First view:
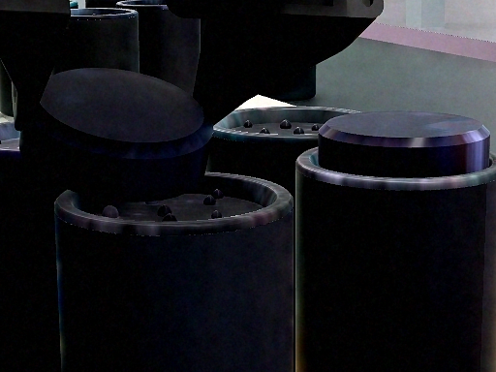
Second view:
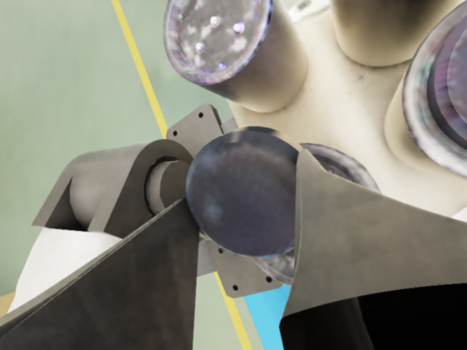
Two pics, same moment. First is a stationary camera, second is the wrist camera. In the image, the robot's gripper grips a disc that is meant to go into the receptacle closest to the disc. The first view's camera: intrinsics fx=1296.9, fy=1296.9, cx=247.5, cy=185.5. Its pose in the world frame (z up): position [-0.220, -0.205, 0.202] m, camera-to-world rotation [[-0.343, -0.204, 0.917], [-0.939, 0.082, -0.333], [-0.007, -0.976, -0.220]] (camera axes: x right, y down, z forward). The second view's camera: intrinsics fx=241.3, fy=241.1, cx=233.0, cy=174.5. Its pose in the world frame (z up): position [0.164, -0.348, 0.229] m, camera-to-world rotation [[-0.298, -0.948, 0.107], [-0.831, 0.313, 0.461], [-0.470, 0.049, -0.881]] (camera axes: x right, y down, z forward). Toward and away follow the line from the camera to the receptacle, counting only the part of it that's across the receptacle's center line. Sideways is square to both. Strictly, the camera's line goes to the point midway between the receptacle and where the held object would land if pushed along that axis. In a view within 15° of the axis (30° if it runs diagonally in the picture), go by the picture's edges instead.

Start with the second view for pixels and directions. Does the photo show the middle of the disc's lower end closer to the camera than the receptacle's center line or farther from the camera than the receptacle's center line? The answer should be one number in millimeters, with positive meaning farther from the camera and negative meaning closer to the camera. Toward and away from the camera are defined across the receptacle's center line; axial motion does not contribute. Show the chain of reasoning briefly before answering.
The second view: leading end at [254, 187], receptacle at [300, 218]
The first view: leading end at [113, 154], receptacle at [174, 195]
Let g be the gap along the axis, d the offset away from the second view's camera, and s the offset downward in the second view
s ≈ -22.3 mm
In the second view it looks 5.7 mm out along the axis: 0.31 g + 0.91 d + 0.28 s = 5.7
In the first view it looks 13.2 mm out along the axis: 0.97 g - 0.1 d - 0.2 s = 13.2
Solving: g = 10.0 mm, d = 9.7 mm
Answer: +9.7

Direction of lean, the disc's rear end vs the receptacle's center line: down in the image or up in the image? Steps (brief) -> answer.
Leading end at [254, 187]
10 mm back along its center line: [250, 195]
If it were straight, that would be at [245, 189]
The difference has a component of 7.2 px down in the image
At about 2.26 px/mm, that's 7.2 / 2.26 = 3.2 mm
Its rear end leans asin(3.2 / 10) = 19° that way, so its leading end points up in the image
Answer: Down

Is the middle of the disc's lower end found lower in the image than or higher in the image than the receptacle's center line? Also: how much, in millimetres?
22.3 mm higher

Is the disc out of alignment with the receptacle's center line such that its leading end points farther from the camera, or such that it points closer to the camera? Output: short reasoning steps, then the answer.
Leading end at [254, 187]
10 mm back along its center line: [250, 195]
If it were straight, that would be at [245, 189]
The difference has a component of 0.9 px closer to the camera
At about 2.05 px/mm, that's 0.9 / 2.05 = 0.4 mm
Its rear end leans asin(0.4 / 10) = 2° that way, so its leading end points farther from the camera
Answer: Farther
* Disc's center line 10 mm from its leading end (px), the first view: [118, 126]
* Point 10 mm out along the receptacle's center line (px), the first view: [173, 163]
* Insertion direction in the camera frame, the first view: [0.01, 0.98, 0.22]
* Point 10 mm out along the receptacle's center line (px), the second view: [294, 222]
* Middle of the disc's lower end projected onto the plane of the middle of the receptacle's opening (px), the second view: [262, 185]
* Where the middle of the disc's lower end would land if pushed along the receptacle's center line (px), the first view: [114, 185]
